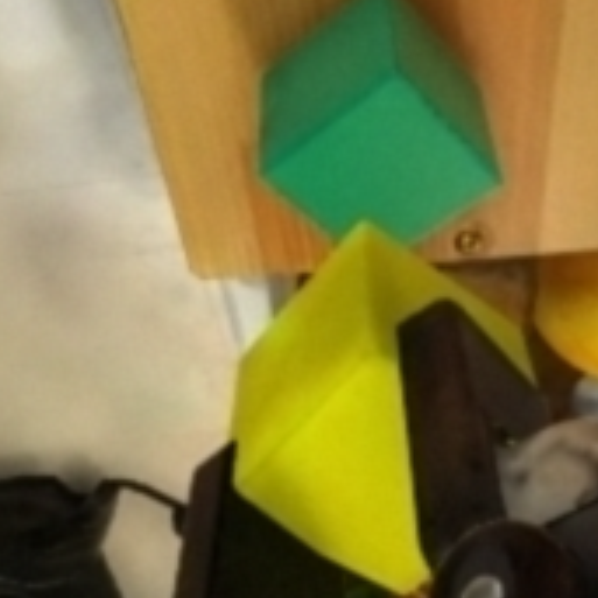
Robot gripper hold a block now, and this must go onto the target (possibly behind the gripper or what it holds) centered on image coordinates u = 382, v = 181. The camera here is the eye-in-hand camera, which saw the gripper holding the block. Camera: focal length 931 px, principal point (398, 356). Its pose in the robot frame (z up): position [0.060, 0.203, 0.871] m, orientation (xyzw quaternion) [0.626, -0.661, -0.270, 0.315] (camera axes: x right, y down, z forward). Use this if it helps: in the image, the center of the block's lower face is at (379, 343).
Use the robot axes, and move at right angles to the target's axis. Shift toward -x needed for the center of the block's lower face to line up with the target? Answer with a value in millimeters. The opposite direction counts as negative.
-3.9

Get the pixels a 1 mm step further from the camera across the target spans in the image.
4.9

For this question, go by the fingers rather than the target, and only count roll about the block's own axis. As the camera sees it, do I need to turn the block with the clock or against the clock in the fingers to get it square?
with

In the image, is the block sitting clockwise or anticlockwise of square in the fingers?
anticlockwise

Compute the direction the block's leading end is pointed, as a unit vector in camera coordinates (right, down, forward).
[-0.06, -0.59, 0.80]

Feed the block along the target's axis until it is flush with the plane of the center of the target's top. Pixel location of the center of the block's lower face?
(367, 201)

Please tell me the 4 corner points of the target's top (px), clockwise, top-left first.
(255, 176), (396, 69), (505, 186), (371, 273)

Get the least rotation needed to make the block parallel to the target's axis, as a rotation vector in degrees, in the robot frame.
[1, -13, 0]

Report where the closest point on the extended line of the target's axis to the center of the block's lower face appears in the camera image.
(397, 323)

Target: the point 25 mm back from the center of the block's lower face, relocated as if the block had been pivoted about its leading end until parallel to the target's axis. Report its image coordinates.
(392, 491)

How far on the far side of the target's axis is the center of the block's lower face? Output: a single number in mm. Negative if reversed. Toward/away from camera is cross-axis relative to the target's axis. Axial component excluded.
3.8

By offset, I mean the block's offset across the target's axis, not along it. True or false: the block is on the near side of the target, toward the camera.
False

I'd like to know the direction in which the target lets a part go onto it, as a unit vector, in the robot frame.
[0.00, 0.00, -1.00]

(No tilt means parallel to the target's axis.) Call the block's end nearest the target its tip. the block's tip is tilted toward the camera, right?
no

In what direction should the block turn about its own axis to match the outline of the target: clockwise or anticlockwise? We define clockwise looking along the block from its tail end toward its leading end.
clockwise

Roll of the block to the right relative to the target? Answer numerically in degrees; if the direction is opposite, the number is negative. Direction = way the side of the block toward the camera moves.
-11

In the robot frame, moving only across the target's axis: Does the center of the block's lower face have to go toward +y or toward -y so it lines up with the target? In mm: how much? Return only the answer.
-y, 2.7 mm

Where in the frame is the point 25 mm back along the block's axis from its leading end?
(387, 463)
